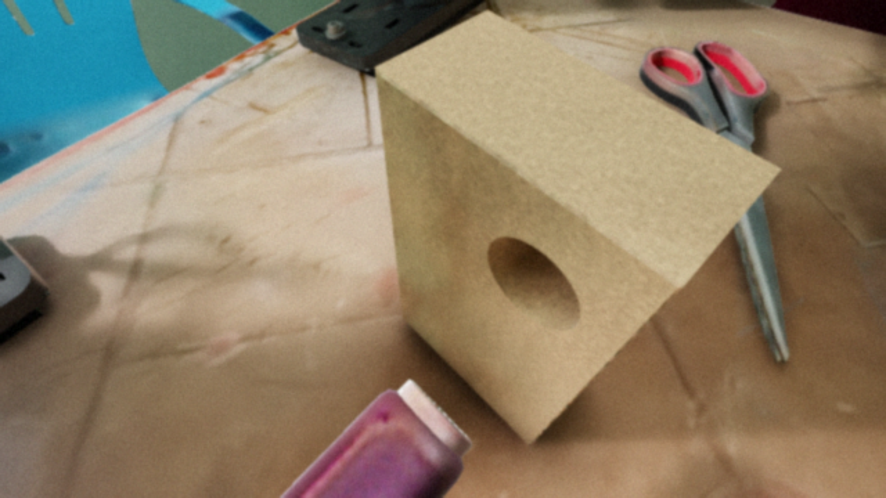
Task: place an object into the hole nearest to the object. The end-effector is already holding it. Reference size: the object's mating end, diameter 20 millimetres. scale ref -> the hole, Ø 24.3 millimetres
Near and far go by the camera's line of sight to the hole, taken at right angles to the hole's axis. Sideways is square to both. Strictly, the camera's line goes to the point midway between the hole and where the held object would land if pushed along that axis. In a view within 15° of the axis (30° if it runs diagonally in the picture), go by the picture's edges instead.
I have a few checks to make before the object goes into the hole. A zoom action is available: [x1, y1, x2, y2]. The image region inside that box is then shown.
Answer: [260, 68, 690, 498]
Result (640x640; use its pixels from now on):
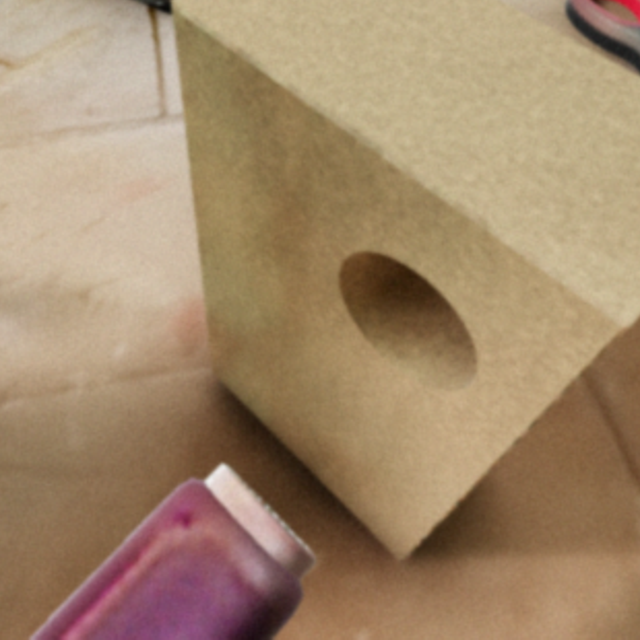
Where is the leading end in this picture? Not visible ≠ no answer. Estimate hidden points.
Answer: (269, 509)
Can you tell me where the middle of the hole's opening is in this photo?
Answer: (403, 323)
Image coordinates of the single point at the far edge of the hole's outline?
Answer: (376, 350)
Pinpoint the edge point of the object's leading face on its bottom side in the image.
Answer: (318, 559)
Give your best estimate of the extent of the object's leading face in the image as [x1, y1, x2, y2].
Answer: [223, 462, 318, 559]
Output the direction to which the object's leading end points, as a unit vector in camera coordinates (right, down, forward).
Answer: [0.70, -0.68, 0.23]
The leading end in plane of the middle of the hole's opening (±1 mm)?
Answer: No
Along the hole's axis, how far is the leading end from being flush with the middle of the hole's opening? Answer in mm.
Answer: 30.7 mm
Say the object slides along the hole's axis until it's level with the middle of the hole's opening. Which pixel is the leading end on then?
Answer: (426, 355)
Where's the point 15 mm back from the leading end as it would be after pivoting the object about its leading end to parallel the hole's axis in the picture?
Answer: (174, 603)
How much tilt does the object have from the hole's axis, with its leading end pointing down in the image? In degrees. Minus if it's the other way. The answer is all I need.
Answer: -3
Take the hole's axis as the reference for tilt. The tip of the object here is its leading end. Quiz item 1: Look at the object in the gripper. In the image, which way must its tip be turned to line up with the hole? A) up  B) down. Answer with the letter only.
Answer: B
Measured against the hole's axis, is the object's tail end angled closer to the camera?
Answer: No
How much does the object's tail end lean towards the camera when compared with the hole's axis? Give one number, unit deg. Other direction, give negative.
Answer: -12
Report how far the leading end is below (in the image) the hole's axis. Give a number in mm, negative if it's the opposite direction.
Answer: 5.5
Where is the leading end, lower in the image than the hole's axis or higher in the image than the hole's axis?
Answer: Lower
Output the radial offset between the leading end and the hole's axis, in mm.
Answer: 5.8 mm
